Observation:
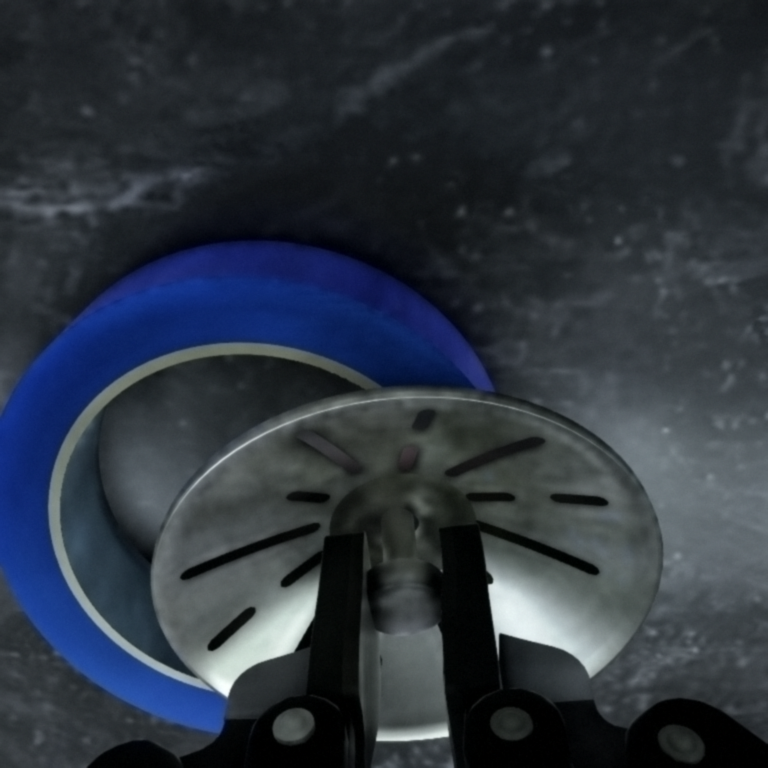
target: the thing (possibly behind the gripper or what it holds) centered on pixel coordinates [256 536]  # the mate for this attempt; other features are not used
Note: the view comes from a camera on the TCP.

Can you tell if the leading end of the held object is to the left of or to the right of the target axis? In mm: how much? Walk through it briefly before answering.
Leading end at [403, 522], target at [256, 536]
Gap along the axis ≈ 6.3 mm
Pushed straight in, it lands at [403, 504]
Its miss has a component of 141.2 px to the right
Scale that way ≈ 5.18 px/mm
Offset = 141.2 / 5.18 = 27.3 mm
Answer: 27.3 mm right
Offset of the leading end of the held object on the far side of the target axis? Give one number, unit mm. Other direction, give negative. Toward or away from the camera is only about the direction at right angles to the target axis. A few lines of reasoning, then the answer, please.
Leading end at [403, 522], target at [256, 536]
Gap along the axis ≈ 6.3 mm
Pushed straight in, it lands at [403, 504]
Its miss has a component of 50.4 px nearer to the camera
Scale that way ≈ 4.44 px/mm
Offset = 50.4 / 4.44 = 11.4 mm
Answer: -11.4
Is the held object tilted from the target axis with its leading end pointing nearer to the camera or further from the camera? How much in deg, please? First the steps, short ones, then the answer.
If it were straight, the held object would be seen about 32° from end-on
It's seen about 45° from end-on
Its back end leans 45 - 32 = 13° further from the camera, so its leading end points nearer to the camera
Answer: 13° nearer
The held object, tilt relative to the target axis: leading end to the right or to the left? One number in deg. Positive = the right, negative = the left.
-5
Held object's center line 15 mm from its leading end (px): [408, 584]
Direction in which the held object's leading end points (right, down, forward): [-0.04, -0.58, 0.81]
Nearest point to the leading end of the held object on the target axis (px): [251, 555]
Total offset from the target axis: 29.5 mm
